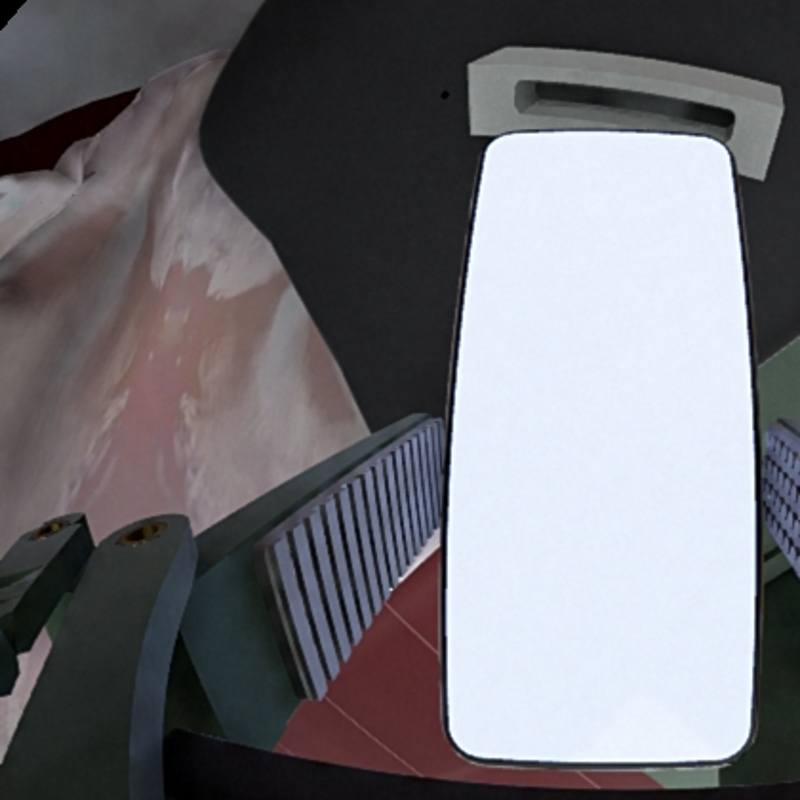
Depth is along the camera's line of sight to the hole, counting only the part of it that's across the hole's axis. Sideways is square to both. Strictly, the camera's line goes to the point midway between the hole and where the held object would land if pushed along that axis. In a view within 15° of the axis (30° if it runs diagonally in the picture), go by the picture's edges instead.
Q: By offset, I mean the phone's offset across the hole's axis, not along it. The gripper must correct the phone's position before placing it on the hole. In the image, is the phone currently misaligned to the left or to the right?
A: To the right
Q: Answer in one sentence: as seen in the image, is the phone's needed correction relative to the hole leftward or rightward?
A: Its needed correction is leftward.
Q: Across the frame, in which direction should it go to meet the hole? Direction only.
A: left
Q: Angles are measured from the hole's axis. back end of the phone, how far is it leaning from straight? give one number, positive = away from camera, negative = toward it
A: +16°
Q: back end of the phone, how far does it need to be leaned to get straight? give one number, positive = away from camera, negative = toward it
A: -16°
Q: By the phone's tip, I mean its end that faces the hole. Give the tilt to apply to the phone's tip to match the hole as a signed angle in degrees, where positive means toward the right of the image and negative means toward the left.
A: +24°
